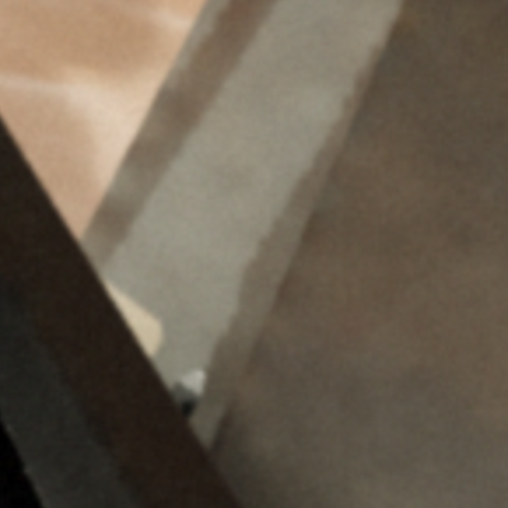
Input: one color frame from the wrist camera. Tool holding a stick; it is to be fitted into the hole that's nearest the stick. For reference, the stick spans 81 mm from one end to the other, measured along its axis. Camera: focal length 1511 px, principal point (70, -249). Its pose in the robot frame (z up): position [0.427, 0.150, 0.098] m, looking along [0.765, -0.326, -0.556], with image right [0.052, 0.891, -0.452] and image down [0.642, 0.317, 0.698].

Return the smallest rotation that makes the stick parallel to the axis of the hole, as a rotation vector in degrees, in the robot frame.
[2, -1, 11]
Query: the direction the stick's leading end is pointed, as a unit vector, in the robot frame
[0.66, 0.75, -0.05]
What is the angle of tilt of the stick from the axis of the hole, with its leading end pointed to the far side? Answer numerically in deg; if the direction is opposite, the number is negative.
+12
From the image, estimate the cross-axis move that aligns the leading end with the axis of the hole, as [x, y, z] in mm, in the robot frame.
[0.8, -0.5, 1.9]
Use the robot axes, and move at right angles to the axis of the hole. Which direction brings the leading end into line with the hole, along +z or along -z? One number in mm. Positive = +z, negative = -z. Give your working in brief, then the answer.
Move toward the bottom of the picture ≈ 2.1 mm, along [0.25, -0.15, 0.96]
Move to the far side ≈ 0.3 mm, along [0.83, -0.48, -0.29]
z: 2.1 × 0.96 + 0.3 × -0.29 = 1.9 mm
Final answer: +1.9
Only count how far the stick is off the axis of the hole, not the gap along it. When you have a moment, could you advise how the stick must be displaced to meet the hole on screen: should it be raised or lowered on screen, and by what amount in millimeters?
Lowered, 2.1 mm
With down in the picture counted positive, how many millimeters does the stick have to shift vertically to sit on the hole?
2.1 mm
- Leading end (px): (141, 346)
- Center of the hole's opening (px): (177, 406)
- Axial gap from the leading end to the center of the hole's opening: 5.1 mm
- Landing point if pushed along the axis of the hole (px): (192, 382)
